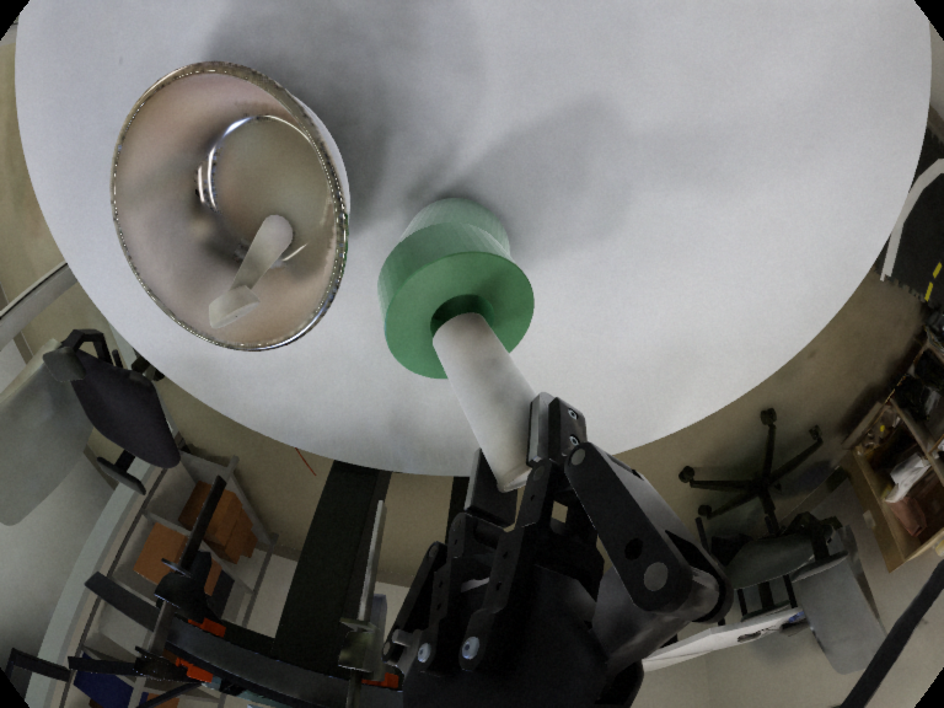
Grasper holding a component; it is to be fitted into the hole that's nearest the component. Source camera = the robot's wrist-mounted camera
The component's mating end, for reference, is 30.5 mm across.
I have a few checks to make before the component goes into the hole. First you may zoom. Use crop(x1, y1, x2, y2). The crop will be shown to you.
crop(360, 260, 600, 500)
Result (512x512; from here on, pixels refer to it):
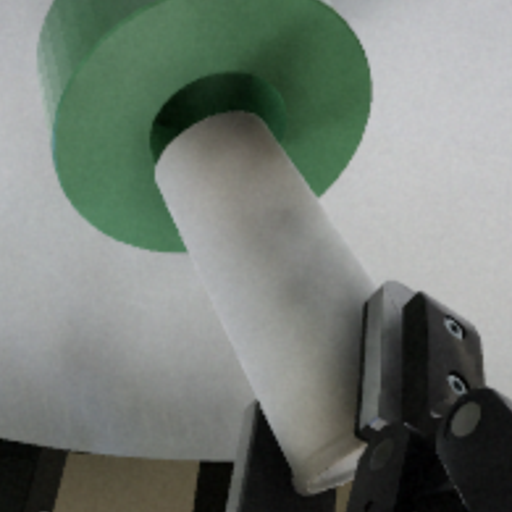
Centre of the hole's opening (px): (219, 132)
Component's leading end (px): (210, 153)
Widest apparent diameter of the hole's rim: 143 px
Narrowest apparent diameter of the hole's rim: 109 px
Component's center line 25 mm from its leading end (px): (259, 238)
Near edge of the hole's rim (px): (195, 79)
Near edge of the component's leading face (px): (197, 121)
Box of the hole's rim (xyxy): [149, 72, 286, 188]
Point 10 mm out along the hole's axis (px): (231, 158)
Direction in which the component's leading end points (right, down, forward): [-0.44, -0.77, 0.47]
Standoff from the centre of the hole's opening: 6.2 mm
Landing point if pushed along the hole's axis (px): (203, 137)
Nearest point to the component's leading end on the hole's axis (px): (226, 148)
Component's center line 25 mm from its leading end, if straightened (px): (242, 224)

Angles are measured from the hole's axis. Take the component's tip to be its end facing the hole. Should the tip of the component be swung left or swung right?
It should be swung right.

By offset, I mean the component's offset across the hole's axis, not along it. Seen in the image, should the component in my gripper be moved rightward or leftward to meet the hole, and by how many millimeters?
Rightward, 3.8 mm

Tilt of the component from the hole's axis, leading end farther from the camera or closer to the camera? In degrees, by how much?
17° closer

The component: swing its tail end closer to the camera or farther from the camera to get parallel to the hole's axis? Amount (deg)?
17° closer
